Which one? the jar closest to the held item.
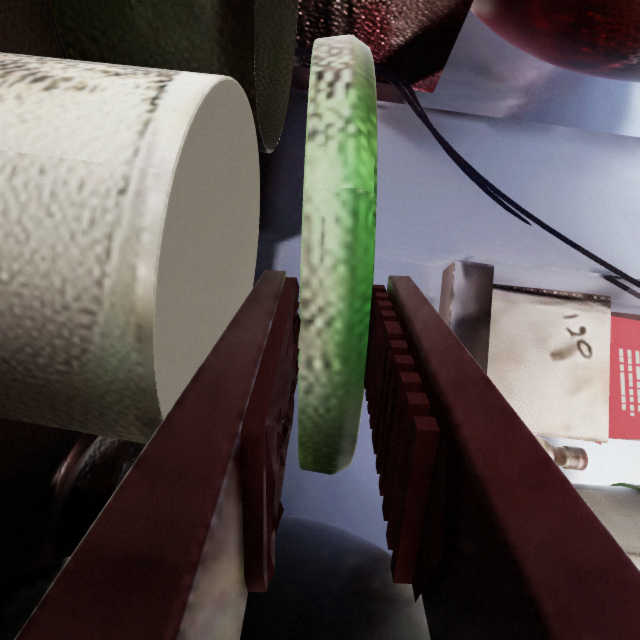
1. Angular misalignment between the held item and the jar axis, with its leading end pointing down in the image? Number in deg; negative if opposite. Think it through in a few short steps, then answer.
Leading end at (309,267)
10 mm back along its center line: (341,268)
If it were straight, that would be at (341,271)
The difference has a component of 3.3 px up in the image
At about 3.23 px/mm, that's 3.3 / 3.23 = 1.0 mm
Its back end leans asin(1.0 / 10) = 6° that way, so its leading end points down in the image
So: 6
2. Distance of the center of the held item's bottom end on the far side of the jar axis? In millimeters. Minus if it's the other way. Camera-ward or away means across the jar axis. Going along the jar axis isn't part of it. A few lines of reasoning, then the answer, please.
Leading end at (309,267), jar at (225,272)
Gap along the axis ≈ 27.0 mm
Pushed straight on, it lands at (223,254)
Its miss has a component of 3.8 px towards the camera
Scale that way ≈ 0.77 px/mm
Offset = 3.8 / 0.77 = 4.9 mm
So: -4.9
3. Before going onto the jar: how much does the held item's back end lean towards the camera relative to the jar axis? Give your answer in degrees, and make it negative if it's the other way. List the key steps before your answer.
If it were straight, the held item would be seen about 87° from end-on
It's seen about 88° from end-on
Its back end leans 88 - 87 = 1° away from the camera, so its leading end points towards the camera
So: -1
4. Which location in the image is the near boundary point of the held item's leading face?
(300,258)
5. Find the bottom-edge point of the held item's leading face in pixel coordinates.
(302,451)
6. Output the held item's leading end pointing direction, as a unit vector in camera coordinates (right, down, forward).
[-1.00, -0.04, 0.00]
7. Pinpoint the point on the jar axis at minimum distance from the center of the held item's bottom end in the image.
(307,284)
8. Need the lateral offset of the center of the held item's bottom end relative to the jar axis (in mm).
7.4 mm
